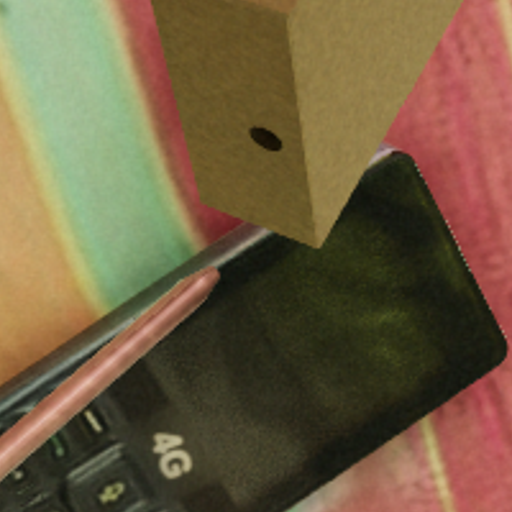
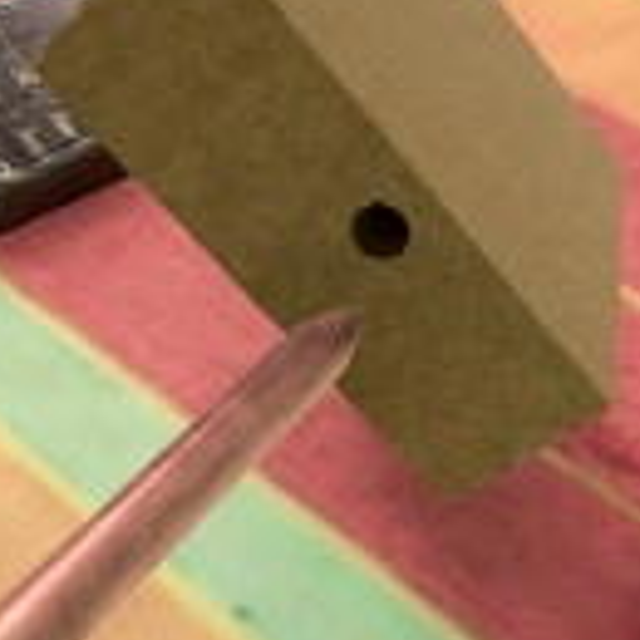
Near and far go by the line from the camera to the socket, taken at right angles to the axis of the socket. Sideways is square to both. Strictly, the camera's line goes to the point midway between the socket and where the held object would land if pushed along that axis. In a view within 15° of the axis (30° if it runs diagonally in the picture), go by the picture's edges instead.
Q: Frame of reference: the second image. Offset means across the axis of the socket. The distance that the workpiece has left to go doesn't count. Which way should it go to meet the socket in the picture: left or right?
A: Left
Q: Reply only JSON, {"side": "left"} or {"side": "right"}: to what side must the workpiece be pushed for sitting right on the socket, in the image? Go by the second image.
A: {"side": "left"}
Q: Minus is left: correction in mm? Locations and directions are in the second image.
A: -1.0 mm
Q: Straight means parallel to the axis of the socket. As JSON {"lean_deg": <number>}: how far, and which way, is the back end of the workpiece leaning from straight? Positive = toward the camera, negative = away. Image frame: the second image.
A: {"lean_deg": -11.3}
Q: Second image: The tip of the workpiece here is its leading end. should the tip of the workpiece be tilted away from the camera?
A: yes
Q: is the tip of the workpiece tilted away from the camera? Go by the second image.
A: no
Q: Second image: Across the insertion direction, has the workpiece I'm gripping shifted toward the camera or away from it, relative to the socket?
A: It has shifted toward the camera.
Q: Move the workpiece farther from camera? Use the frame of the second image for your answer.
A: Yes
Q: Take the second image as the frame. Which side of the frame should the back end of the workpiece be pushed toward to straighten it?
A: Right
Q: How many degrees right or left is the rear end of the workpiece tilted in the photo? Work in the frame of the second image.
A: 12.2° left.
